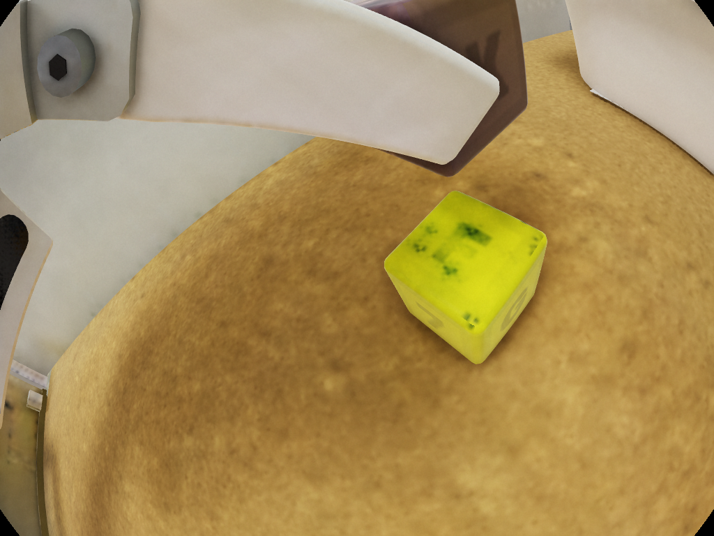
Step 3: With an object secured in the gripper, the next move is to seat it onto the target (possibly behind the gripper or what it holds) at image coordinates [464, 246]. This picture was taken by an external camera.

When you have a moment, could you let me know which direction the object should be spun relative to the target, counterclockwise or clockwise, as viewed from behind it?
Counterclockwise

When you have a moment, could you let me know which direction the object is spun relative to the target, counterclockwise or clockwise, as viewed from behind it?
Clockwise

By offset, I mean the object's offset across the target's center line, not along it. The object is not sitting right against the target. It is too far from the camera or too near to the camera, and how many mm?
Too far from the camera, by 22.5 mm.
